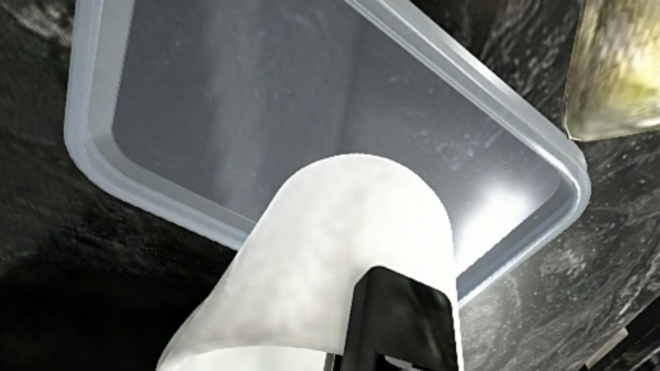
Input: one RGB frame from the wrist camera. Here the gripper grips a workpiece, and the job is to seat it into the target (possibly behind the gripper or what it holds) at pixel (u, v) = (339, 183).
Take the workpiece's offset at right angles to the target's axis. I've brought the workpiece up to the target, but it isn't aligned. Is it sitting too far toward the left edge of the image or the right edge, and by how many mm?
The right edge, 14.2 mm

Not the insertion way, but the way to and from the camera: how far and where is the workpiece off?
9.4 mm too far from the camera

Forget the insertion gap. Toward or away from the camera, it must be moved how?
Toward the camera

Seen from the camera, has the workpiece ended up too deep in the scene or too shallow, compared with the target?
Too deep

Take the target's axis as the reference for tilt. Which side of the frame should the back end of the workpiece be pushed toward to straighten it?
Right

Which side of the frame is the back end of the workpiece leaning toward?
Left
